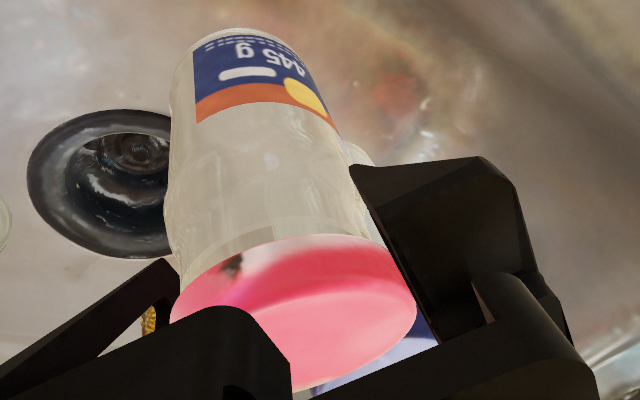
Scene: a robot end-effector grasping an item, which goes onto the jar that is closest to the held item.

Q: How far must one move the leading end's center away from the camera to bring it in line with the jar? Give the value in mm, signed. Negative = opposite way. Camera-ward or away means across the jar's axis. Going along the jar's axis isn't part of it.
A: 0.0
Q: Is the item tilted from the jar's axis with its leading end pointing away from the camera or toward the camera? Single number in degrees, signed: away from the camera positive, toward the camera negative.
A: -5.2
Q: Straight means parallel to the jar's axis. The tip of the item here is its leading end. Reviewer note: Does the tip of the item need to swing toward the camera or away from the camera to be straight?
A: The tip needs to swing 5.2° away from the camera.
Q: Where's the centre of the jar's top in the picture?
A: [284, 287]
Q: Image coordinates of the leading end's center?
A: [288, 303]
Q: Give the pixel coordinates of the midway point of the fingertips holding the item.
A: [263, 228]
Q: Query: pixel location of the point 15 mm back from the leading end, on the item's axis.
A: [299, 347]
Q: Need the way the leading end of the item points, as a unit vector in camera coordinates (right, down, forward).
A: [-0.25, -0.71, 0.65]
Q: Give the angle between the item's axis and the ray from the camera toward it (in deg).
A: 60.6°
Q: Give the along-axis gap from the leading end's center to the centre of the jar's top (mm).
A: 6.1 mm
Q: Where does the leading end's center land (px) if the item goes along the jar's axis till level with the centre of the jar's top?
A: [285, 287]
